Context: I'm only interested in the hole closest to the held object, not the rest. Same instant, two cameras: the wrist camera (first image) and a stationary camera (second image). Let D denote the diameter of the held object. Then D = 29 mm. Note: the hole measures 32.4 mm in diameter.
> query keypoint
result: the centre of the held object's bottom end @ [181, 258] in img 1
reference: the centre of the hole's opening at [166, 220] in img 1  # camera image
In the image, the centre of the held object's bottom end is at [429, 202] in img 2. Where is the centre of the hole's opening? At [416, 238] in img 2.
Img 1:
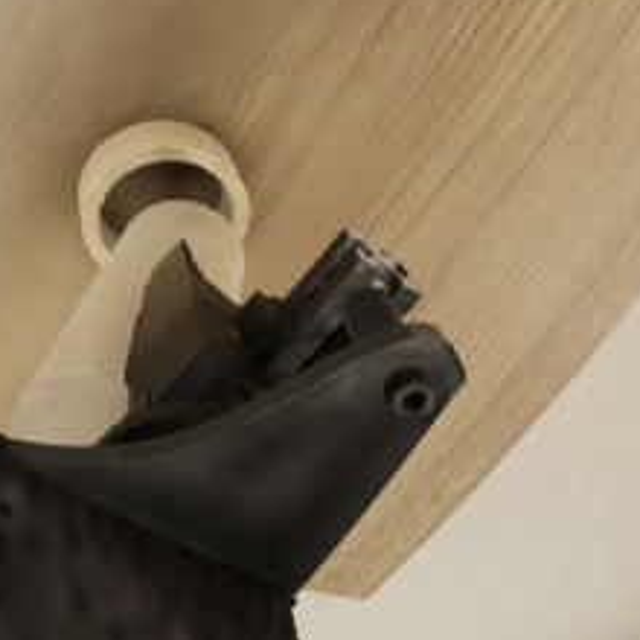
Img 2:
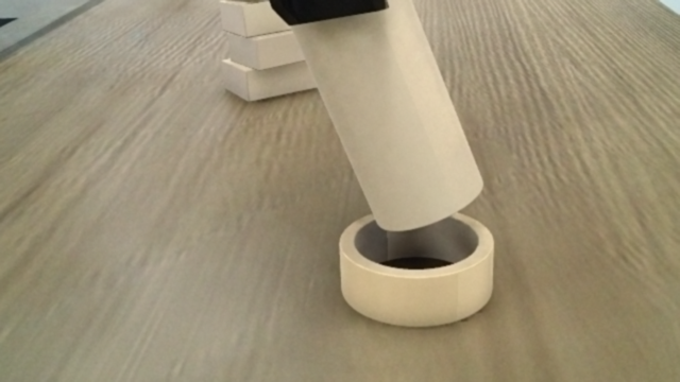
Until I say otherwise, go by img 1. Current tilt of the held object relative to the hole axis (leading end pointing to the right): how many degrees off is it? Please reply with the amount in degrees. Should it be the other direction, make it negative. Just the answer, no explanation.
+12
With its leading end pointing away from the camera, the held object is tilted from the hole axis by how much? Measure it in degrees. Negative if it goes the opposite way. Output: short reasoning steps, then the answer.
Leading end at [181, 258]
50 mm back along its center line: [146, 346]
If it were straight, that would be at [223, 397]
The difference has a component of 57.0 px nearer to the camera
At about 3.95 px/mm, that's 57.0 / 3.95 = 14.4 mm
Its back end leans asin(14.4 / 50) = 17° that way, so its leading end points further from the camera
So: +17
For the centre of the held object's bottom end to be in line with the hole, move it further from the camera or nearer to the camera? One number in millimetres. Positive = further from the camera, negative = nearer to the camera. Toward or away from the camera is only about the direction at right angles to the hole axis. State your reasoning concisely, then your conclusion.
Img 1: leading end at [181, 258], hole at [166, 220]
Img 2: leading end at [429, 202], hole at [416, 238]
Let g be the gap along the axis, d the offset away from img 1's camera, and s the offset to the right in img 1
s ≈ 1.0 mm
In img 1 it looks 9.6 mm out along the axis: 0.53 g + 0.85 d = 9.6
In img 2 it looks 9.2 mm out along the axis: 0.89 g - 0.32 d + 0.32 s = 9.2
Solving: g = 11.5 mm, d = 4.1 mm
So: -4.1
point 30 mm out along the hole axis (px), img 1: [186, 290]
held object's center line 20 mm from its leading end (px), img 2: [400, 133]
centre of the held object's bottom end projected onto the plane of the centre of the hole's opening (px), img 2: [429, 242]
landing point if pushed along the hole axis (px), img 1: [174, 233]
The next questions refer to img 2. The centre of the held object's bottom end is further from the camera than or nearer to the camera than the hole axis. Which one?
nearer
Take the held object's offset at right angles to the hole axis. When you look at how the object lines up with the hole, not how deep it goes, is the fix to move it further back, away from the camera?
Yes
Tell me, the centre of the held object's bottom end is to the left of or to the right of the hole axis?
right
